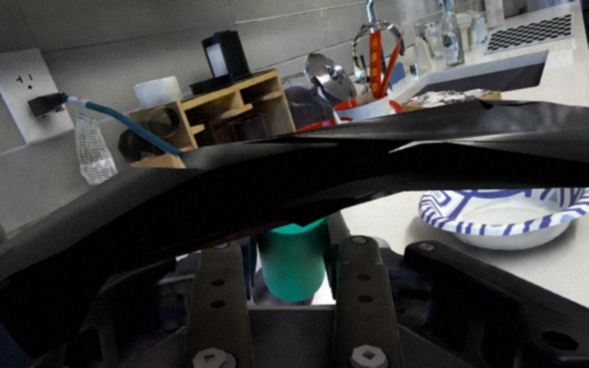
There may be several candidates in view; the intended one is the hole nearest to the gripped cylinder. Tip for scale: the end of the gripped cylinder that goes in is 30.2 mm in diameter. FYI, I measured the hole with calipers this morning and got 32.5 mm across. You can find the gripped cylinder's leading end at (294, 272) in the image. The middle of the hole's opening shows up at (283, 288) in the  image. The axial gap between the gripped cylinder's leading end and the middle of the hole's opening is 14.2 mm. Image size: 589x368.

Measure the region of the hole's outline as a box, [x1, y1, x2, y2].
[251, 259, 314, 319]

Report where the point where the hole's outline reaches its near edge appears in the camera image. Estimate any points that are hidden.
(277, 319)

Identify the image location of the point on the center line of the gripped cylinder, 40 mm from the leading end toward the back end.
(291, 228)

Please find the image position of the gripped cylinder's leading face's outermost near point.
(289, 302)

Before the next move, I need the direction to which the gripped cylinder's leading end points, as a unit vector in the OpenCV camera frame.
[0.03, 0.62, 0.78]

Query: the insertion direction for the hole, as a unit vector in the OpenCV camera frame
[-0.08, 0.61, 0.79]

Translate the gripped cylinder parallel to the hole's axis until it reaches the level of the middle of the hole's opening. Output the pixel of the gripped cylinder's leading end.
(292, 284)

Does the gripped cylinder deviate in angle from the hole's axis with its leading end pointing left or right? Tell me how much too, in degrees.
Right, 6 deg

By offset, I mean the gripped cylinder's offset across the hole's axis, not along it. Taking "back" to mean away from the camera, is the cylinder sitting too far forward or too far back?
too far back
